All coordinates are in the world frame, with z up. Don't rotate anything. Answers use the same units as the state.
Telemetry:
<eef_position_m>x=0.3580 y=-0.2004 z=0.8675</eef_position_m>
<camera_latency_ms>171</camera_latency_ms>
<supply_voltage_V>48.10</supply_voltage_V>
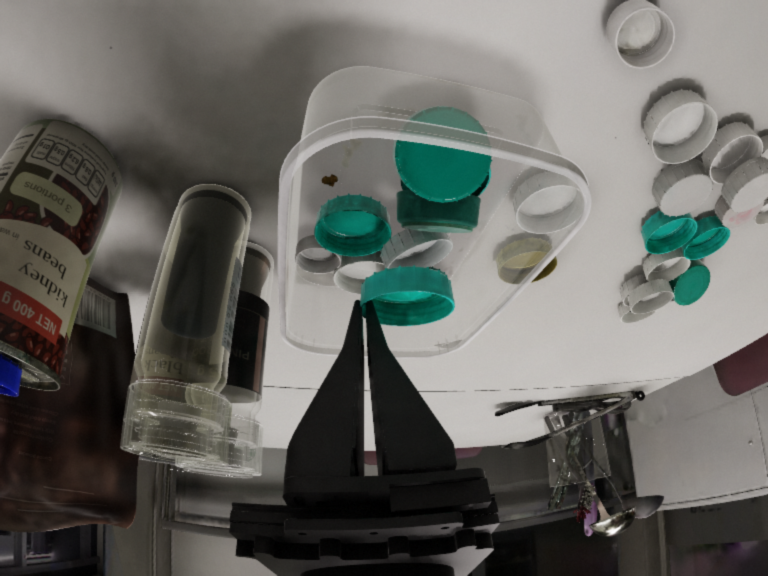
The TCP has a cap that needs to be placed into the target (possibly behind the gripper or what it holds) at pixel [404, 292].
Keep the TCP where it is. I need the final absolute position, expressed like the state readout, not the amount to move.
x=0.3580 y=-0.2004 z=0.8675

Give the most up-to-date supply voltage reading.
48.10 V
